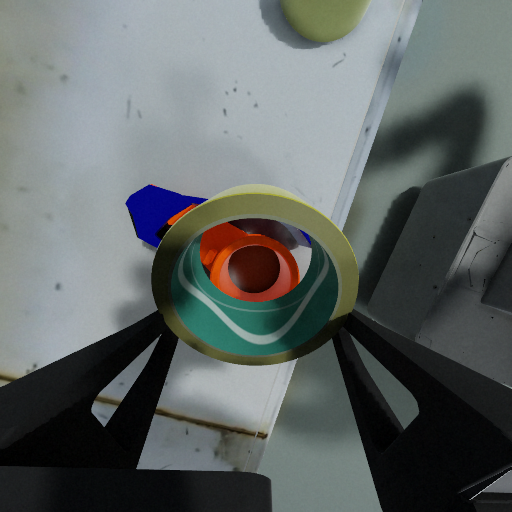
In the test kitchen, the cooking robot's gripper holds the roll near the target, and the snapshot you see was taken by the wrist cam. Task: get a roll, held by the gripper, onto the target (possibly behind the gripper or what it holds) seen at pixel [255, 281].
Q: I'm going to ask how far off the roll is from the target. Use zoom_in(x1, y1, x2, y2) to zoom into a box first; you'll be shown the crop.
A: zoom_in(100, 120, 390, 410)
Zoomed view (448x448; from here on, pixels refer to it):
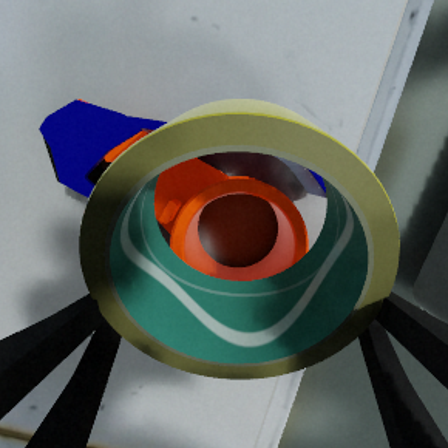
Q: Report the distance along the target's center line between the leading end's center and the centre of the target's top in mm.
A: Can't tell exactly from nearly end-on: about 12 to 28 mm. A look from the side would help.
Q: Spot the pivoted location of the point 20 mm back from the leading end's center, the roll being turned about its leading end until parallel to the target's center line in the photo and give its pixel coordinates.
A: x=241, y=219
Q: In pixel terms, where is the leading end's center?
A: x=240, y=212
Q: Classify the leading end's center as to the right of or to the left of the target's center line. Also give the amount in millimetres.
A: 0.3 mm left
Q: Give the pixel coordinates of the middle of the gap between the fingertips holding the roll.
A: x=239, y=288
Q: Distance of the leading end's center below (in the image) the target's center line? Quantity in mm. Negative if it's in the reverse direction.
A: -22.6
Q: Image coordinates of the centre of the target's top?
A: x=239, y=248
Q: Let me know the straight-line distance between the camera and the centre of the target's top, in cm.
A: 15.3 cm
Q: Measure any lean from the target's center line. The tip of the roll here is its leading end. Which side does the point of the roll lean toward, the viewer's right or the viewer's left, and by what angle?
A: The viewer's right, 2°
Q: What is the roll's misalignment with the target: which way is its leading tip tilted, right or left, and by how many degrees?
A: Right, 2 degrees
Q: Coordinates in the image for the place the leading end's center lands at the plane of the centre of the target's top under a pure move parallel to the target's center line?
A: x=239, y=206
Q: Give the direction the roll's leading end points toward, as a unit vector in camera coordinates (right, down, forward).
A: [0.01, -0.42, 0.91]
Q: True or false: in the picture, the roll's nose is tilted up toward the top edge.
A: True
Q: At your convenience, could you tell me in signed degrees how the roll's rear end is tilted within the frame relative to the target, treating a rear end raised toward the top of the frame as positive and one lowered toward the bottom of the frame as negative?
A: -18°
